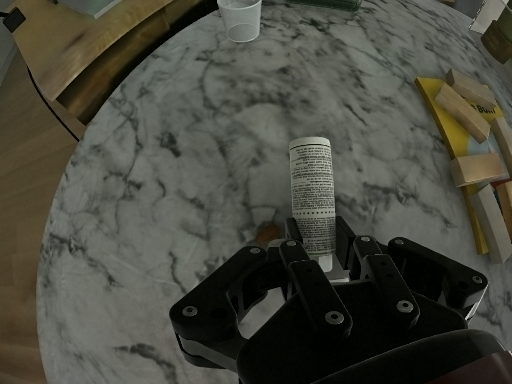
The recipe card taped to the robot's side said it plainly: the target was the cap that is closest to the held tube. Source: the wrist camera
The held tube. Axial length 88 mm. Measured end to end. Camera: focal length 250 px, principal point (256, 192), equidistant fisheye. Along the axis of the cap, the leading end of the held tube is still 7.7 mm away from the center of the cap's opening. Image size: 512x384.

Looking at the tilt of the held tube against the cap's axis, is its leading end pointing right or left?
left

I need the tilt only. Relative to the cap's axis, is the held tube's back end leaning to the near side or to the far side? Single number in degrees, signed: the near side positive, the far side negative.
13

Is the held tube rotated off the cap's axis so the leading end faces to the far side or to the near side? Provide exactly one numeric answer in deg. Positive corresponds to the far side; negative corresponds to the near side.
13

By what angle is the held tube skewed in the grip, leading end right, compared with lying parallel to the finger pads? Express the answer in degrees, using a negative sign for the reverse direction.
1
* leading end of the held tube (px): (315, 269)
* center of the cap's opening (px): (329, 279)
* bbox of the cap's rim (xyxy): [311, 277, 346, 281]
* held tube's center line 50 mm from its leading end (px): (313, 196)
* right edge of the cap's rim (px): (347, 277)
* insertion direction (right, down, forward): [0.03, 0.95, -0.32]
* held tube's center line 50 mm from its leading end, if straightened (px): (310, 199)
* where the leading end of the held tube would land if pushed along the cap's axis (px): (315, 280)
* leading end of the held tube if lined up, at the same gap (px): (328, 268)
